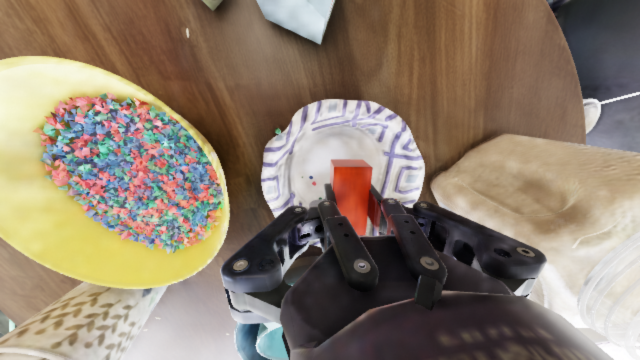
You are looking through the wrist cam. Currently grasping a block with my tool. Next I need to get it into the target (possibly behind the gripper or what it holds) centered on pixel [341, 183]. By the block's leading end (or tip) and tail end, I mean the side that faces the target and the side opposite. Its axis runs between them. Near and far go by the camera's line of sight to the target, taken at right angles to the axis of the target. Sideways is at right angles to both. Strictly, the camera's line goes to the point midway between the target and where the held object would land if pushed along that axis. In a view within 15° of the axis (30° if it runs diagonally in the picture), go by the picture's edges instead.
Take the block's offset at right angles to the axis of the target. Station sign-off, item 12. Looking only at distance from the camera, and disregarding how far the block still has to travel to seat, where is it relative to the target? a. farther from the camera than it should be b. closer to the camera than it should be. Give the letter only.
a

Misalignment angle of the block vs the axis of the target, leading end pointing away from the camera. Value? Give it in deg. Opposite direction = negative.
3

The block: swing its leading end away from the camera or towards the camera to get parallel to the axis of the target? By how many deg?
Towards, 3°
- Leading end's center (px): (345, 190)
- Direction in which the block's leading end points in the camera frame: [-0.05, -0.31, 0.95]
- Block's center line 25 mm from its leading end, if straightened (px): (350, 203)
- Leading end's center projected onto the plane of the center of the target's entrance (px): (344, 188)
